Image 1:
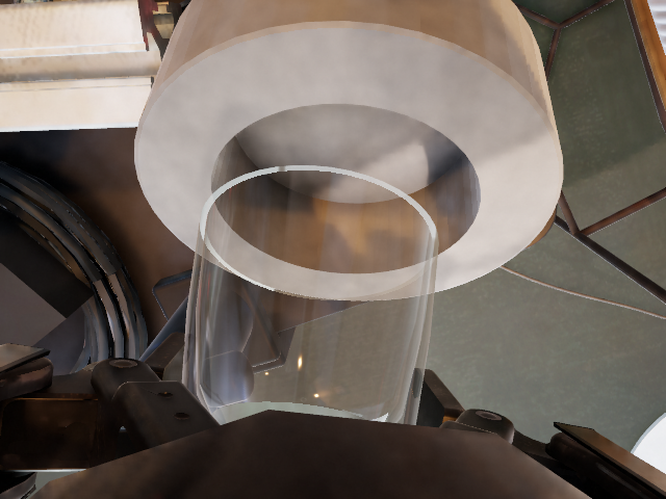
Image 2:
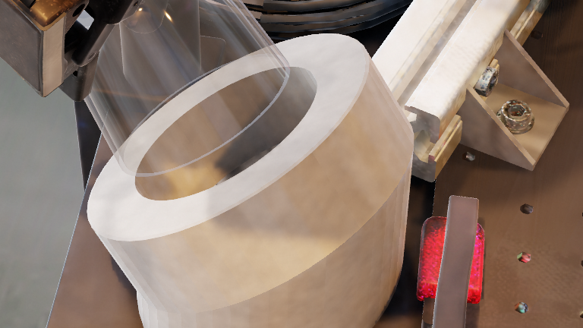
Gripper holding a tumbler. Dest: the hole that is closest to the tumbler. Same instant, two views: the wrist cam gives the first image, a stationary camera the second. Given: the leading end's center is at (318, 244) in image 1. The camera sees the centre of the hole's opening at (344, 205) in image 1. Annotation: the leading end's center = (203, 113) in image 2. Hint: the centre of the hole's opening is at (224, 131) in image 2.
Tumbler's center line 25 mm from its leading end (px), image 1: (310, 314)
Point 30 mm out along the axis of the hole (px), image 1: (337, 292)
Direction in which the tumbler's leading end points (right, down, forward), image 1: [0.08, -0.84, 0.54]
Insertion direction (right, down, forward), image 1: [0.07, -0.83, 0.55]
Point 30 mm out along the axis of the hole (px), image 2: (184, 69)
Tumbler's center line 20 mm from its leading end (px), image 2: (177, 72)
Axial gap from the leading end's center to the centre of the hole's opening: 3.7 mm
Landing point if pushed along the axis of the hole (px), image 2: (208, 121)
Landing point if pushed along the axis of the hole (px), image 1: (319, 235)
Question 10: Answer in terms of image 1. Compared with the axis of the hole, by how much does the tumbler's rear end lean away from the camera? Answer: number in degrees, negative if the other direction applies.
0
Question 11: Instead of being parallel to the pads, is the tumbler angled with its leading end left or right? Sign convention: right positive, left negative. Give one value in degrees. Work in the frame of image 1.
-1
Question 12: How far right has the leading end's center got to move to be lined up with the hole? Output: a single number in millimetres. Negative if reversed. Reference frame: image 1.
6.9
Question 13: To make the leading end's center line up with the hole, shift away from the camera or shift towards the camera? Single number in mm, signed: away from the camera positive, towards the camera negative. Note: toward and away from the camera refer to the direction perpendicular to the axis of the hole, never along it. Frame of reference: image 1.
-17.1
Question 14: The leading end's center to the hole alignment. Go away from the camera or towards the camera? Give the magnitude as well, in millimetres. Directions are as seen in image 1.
17.1 mm towards
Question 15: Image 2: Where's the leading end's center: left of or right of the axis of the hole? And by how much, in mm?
3.0 mm left
